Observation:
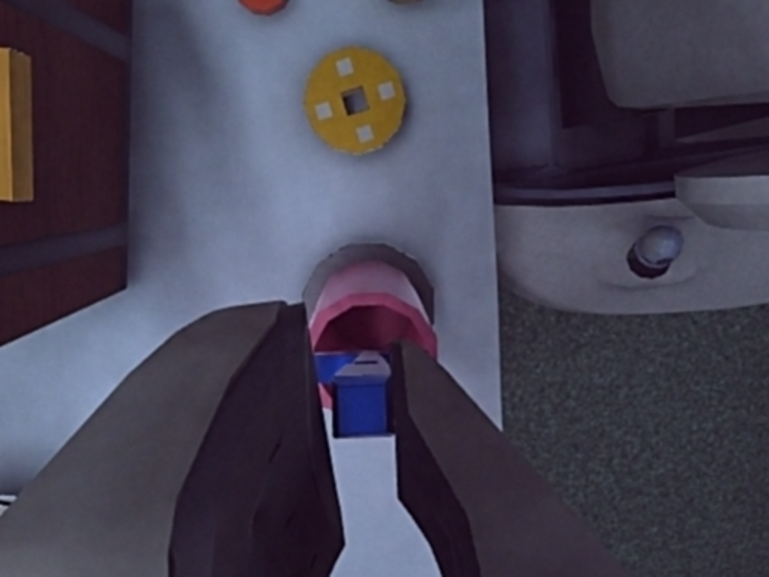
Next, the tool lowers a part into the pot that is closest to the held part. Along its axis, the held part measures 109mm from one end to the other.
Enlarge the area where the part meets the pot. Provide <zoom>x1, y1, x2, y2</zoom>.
<zoom>130, 167, 540, 577</zoom>
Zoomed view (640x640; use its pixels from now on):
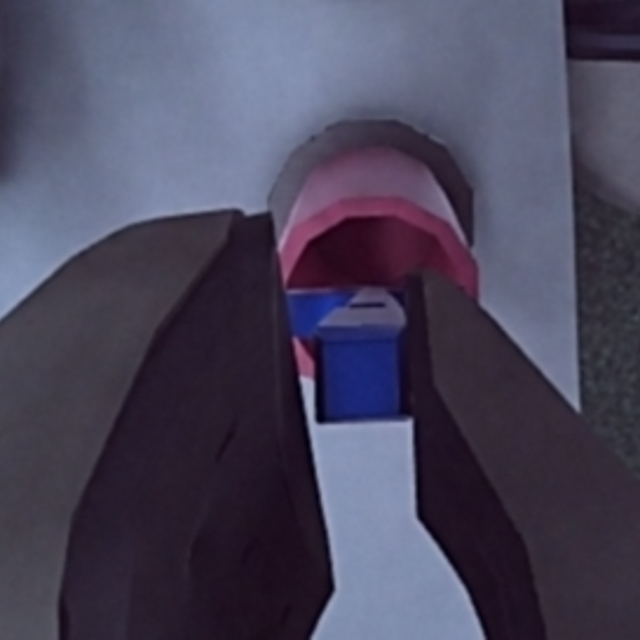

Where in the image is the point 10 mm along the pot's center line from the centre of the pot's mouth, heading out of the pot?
[374, 316]

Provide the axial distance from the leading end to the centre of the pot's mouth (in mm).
3.1 mm

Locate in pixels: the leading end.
[375, 304]

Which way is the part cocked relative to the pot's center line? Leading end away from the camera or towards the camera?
away

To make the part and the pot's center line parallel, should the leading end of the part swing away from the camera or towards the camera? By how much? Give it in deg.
towards, 17°

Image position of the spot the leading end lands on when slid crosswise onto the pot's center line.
[374, 305]

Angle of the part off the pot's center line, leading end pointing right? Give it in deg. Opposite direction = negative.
1

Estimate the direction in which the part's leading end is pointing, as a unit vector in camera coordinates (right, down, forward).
[-0.02, 0.09, 1.00]

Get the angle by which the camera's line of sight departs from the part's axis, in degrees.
3°

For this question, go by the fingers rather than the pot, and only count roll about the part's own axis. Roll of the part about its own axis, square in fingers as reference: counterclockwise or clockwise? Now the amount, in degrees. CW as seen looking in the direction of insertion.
clockwise, 2°

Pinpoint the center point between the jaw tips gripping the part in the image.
[361, 266]

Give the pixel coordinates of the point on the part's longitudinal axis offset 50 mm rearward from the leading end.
[371, 322]

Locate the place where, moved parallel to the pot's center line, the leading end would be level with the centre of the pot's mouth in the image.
[375, 299]

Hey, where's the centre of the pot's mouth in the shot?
[374, 300]

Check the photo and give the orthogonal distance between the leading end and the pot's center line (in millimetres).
0.1 mm
